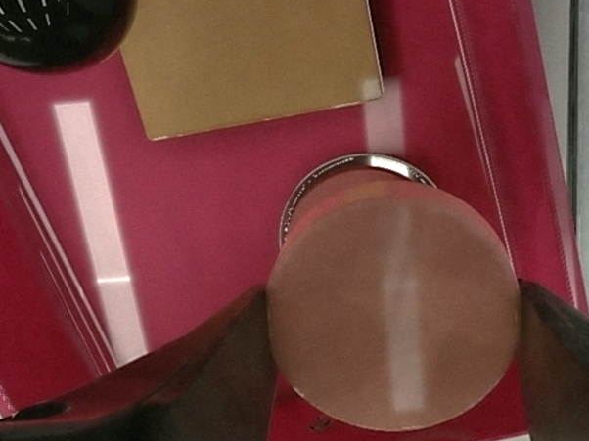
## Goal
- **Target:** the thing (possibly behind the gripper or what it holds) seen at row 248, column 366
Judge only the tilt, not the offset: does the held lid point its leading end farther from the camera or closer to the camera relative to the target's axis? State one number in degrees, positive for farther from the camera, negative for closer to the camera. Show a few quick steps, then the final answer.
If it were straight, the held lid would be seen about 24° from end-on
It's seen about 24° from end-on
Its tail end leans 24 - 24 = 0°
Answer: 0
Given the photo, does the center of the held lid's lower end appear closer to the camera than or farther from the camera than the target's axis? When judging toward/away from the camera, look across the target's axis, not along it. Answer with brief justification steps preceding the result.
Leading end at (393, 298), target at (366, 248)
Gap along the axis ≈ 47.0 mm
Pushed straight on, it lands at (394, 235)
Its miss has a component of 15.4 px closer to the camera
Scale that way ≈ 3.14 px/mm
Offset = 15.4 / 3.14 = 4.9 mm
Answer: Closer
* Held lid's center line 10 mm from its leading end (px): (392, 316)
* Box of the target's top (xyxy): [287, 170, 445, 319]
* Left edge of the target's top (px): (285, 241)
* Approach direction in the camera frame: [0.01, -0.34, 0.94]
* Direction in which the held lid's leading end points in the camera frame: [0.02, -0.34, 0.94]
